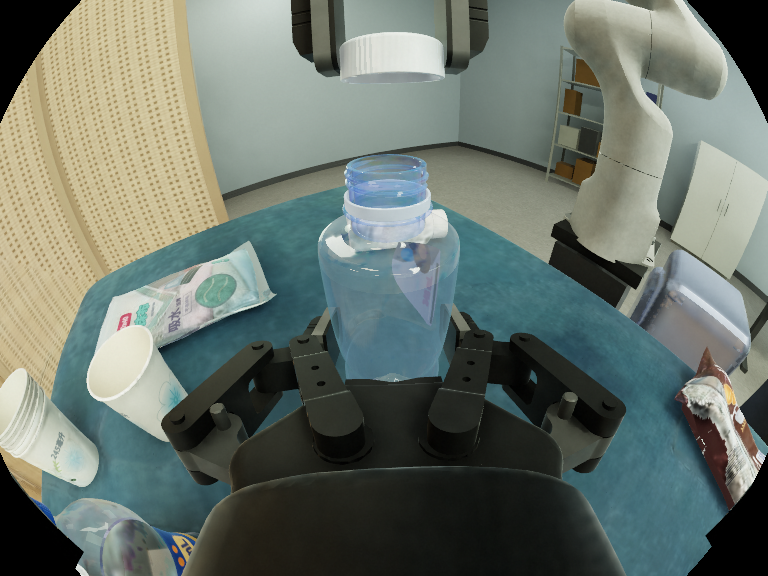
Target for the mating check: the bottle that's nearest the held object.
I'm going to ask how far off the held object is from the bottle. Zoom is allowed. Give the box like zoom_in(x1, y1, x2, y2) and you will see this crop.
zoom_in(300, 20, 500, 220)
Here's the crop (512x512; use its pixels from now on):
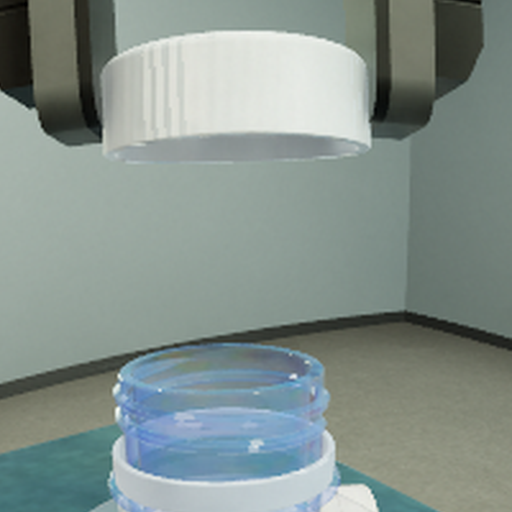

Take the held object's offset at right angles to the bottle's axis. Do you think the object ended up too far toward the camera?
Yes

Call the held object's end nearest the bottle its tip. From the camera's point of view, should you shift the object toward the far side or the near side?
The far side

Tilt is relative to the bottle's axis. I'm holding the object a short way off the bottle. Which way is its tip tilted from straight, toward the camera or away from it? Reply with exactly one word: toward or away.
toward

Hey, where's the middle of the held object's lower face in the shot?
(237, 150)

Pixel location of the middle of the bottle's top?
(220, 365)

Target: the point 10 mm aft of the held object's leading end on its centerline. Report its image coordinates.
(233, 75)

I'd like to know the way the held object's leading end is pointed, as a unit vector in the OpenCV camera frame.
[0.04, 0.82, 0.57]

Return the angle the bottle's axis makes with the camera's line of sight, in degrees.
76°

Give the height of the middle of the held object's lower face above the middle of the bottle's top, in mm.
29 mm

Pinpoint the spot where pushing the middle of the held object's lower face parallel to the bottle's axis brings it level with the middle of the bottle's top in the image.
(242, 370)

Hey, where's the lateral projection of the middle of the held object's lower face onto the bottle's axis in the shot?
(213, 151)
